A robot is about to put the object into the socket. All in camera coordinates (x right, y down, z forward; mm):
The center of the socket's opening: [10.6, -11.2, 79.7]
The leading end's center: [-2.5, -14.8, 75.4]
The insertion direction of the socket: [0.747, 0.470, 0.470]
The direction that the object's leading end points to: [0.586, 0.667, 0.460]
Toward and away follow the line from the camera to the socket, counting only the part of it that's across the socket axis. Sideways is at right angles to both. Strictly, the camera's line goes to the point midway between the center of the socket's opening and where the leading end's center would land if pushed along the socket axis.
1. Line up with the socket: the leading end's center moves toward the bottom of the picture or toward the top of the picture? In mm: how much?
Up, 4.2 mm
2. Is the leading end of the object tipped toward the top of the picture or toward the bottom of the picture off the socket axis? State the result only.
Down
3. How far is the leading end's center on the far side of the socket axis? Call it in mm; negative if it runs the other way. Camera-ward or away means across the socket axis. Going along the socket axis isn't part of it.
1.6
